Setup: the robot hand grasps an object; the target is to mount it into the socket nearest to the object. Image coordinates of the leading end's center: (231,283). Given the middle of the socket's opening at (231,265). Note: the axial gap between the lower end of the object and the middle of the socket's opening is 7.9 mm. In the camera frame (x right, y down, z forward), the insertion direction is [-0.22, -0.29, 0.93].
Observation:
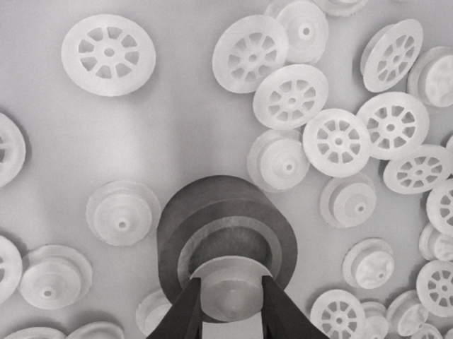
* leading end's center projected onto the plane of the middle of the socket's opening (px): (226,270)
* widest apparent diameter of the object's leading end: 84 px
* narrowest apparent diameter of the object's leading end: 56 px

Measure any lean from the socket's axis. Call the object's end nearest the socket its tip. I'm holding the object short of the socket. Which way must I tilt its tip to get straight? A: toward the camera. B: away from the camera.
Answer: B

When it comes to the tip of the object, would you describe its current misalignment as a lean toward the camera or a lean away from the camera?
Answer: Toward

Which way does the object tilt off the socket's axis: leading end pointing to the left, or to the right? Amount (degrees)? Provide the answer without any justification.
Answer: right, 15°

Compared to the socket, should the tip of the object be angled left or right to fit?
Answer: Left.

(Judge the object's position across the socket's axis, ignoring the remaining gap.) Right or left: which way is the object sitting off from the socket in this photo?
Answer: left

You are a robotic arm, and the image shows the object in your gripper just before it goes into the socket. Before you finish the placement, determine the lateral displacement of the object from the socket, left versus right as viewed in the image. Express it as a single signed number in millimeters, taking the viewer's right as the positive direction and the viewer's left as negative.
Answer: -2 mm

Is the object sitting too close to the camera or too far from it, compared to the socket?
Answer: Too far

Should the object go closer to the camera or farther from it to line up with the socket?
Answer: Closer
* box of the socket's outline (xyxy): [188, 225, 272, 301]
